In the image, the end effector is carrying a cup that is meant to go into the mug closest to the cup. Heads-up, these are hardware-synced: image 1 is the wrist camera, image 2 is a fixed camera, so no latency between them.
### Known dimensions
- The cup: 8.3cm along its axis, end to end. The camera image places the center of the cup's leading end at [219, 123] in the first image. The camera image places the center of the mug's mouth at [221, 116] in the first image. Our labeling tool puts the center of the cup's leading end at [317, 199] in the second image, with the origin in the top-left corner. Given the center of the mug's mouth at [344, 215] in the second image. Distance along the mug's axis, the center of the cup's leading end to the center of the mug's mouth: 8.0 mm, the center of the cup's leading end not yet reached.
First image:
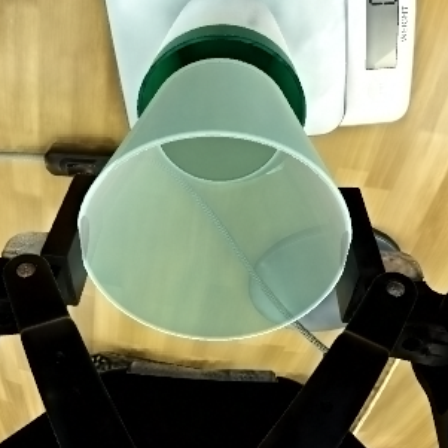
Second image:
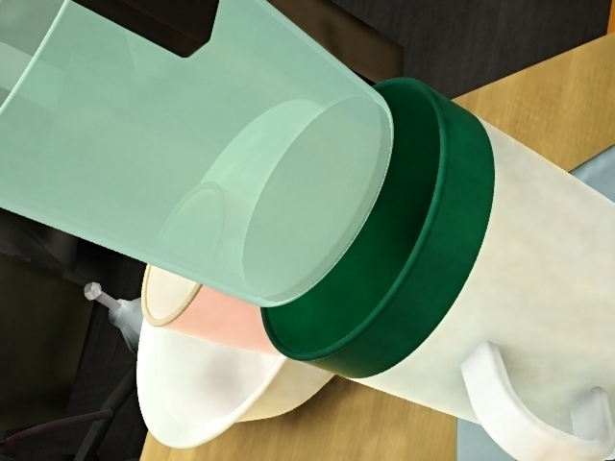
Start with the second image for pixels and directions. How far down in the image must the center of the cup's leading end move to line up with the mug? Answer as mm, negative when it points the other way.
+0.7
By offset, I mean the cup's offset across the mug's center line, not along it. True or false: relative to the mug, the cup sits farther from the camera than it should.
True
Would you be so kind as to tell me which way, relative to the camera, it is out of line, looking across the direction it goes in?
Away from the camera
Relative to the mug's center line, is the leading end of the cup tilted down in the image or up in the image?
down
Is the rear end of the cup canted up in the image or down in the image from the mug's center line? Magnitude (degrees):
4 deg up
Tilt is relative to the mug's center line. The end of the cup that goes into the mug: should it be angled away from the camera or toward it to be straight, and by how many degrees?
Away from the camera, 2°
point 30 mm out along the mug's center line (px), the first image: [218, 154]
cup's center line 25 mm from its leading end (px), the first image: [218, 152]
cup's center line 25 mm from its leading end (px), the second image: [233, 151]
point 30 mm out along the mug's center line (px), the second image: [241, 166]
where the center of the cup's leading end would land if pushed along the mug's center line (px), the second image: [343, 212]
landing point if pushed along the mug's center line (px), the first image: [220, 114]
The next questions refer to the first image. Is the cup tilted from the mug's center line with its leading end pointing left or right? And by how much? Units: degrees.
1 deg left
